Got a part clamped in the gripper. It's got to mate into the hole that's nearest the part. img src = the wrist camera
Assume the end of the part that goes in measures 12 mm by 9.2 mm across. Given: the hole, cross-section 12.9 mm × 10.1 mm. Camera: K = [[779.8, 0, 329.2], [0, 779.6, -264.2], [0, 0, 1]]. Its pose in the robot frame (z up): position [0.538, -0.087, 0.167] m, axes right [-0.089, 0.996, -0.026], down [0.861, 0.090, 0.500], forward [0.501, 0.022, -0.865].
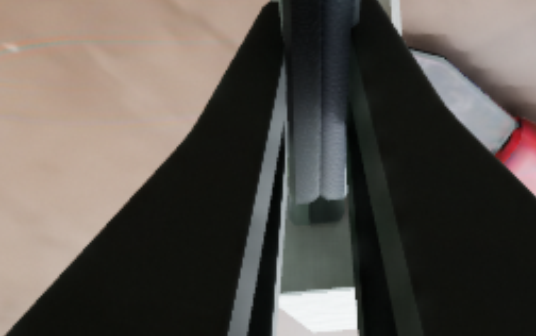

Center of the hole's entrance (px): (315, 183)
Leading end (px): (316, 161)
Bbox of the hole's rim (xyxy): [288, 141, 345, 226]
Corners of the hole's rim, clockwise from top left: (288, 147), (341, 141), (345, 221), (288, 226)
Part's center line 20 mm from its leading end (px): (316, 99)
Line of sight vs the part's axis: 23.3°
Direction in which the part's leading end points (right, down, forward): [-0.02, 0.79, 0.62]
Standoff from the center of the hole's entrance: 20.5 mm
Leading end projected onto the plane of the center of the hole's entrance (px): (339, 197)
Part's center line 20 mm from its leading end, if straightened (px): (287, 118)
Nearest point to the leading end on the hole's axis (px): (290, 146)
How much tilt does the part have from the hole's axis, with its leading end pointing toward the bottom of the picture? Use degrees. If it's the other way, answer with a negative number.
7.5
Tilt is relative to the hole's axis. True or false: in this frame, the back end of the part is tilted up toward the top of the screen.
True
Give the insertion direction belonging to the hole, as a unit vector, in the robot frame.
[0.93, 0.27, -0.27]
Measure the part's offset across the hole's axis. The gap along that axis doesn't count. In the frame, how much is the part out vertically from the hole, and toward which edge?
2.5 mm, toward the bottom edge
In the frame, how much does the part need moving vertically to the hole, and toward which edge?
2.5 mm, toward the top edge
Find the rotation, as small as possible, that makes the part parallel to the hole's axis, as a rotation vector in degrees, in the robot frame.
[1, 8, 12]
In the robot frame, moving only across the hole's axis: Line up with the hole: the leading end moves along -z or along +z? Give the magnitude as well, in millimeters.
2.5 mm -z
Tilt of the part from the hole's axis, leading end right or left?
Left
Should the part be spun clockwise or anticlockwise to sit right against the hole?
clockwise
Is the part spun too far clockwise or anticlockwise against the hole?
anticlockwise
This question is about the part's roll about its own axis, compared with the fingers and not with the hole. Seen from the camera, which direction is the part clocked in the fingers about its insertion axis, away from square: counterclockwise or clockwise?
counterclockwise
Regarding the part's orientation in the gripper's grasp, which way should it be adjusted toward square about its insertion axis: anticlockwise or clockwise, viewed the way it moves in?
Clockwise
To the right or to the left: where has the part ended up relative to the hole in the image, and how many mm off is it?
To the right, 4.3 mm
